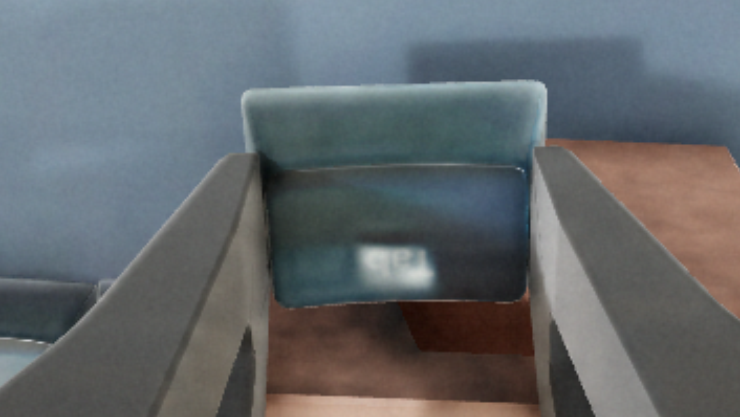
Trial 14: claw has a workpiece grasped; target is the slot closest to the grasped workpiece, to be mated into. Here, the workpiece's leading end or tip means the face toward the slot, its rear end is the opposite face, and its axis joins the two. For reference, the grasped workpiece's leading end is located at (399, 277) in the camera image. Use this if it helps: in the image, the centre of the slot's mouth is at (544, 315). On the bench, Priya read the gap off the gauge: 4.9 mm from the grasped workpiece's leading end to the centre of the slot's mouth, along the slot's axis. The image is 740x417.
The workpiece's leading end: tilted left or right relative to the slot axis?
right

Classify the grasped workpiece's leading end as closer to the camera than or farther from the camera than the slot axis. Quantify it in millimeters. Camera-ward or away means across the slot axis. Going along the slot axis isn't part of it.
closer, 4 mm

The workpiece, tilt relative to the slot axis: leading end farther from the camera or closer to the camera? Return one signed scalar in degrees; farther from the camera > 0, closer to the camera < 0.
3

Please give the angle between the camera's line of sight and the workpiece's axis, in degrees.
54°

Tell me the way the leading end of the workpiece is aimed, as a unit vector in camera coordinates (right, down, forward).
[0.03, 0.92, 0.38]

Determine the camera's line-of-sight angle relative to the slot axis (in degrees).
56°

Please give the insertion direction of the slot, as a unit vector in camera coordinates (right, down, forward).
[-0.05, 0.94, 0.34]

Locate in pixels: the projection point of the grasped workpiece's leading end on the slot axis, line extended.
(548, 271)

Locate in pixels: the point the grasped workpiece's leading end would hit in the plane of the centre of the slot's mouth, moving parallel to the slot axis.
(396, 322)
